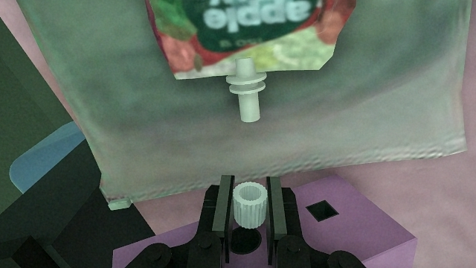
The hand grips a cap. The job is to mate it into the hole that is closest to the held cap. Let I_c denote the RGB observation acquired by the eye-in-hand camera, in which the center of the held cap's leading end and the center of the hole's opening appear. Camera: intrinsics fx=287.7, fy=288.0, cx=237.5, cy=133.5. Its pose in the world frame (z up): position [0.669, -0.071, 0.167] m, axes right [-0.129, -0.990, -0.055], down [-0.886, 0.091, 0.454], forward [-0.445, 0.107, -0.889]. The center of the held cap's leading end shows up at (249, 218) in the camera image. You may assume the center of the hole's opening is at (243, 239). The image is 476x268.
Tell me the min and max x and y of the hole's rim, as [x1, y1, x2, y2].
[227, 227, 259, 252]

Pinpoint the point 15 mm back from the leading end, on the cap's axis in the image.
(250, 196)

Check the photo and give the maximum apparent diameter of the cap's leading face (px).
30 px

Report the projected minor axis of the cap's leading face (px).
23 px

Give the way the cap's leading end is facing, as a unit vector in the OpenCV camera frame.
[0.01, 0.87, 0.49]

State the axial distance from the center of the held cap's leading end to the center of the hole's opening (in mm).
14.7 mm

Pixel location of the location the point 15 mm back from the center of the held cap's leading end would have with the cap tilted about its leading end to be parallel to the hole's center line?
(246, 195)

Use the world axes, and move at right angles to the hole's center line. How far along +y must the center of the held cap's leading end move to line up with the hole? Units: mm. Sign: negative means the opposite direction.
5.0

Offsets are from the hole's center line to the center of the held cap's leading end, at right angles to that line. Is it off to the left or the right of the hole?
right

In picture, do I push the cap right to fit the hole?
No

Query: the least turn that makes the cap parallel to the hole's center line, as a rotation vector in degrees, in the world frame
[0, 3, 7]

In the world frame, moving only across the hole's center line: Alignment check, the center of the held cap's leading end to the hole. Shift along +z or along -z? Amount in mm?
-z, 0.1 mm

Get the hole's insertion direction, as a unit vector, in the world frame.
[-1.00, 0.00, 0.00]

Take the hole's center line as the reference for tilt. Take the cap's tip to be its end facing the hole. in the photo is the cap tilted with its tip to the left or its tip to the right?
left

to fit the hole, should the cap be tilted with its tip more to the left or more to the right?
right

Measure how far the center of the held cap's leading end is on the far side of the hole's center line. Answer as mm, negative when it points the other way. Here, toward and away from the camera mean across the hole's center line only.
-0.8
